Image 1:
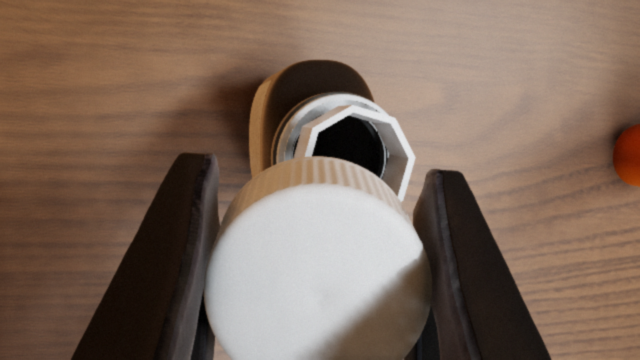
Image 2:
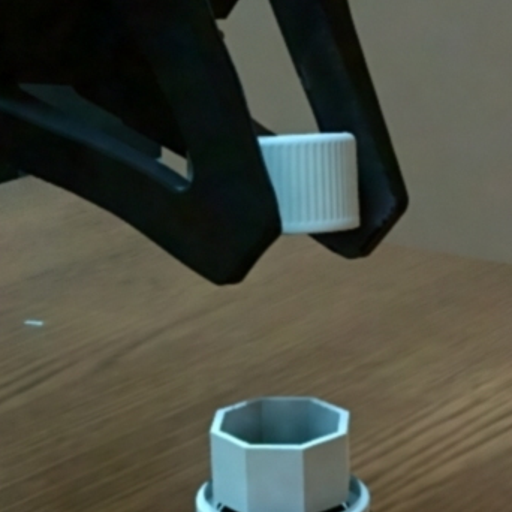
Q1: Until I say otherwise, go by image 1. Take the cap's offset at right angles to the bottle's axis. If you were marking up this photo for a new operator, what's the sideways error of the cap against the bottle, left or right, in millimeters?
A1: Left, 14 mm
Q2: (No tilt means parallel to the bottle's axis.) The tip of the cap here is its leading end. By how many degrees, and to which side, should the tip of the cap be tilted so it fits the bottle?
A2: 9.6° to the left
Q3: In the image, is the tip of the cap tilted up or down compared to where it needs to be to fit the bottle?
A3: up
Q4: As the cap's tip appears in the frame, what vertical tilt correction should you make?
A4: Tip tilted down
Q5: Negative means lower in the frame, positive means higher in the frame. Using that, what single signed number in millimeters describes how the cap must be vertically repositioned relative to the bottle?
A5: +10 mm
